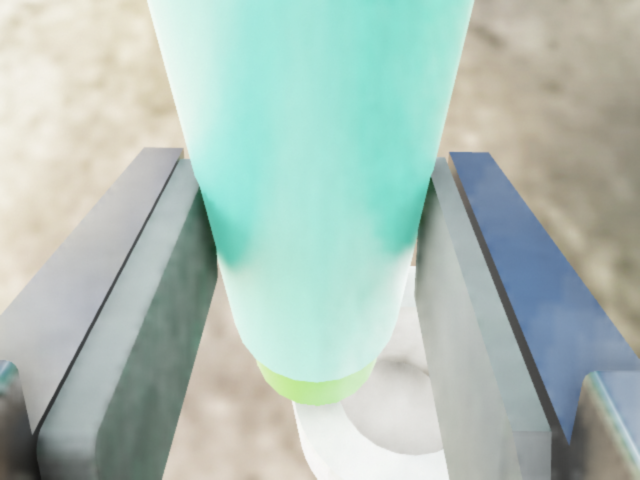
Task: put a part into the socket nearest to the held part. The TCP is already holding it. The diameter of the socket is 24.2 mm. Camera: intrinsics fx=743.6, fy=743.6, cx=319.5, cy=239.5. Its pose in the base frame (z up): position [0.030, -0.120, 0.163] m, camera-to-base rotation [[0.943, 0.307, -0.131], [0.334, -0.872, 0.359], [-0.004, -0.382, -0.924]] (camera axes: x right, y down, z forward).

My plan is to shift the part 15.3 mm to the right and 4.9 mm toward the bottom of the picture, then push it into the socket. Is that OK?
Not yet. Tilt the part's tail end 6° toward the bottom of the picture, pivoting on its bottom. Then make that move, and push it straight in.
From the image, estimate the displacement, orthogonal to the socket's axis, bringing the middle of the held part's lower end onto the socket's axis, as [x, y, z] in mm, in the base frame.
[16.1, 0.5, 0.0]
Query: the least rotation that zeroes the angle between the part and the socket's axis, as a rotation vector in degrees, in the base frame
[5, 2, 0]
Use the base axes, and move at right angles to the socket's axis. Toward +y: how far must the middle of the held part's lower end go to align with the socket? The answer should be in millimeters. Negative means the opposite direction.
+0.5
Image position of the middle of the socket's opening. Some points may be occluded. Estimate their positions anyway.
(410, 378)
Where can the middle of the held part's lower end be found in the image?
(316, 347)
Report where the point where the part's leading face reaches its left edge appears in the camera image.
(255, 347)
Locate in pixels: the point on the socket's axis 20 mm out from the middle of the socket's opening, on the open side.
(426, 347)
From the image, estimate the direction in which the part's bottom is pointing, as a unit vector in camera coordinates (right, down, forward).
[0.00, 0.47, 0.88]
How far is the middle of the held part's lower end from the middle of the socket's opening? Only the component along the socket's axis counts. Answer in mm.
Hard to tell when looking along the axis: probably 0 to 4 mm. A look from the side would settle it.
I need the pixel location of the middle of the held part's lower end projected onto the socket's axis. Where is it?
(411, 376)
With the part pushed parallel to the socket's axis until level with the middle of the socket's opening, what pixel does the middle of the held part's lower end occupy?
(316, 348)
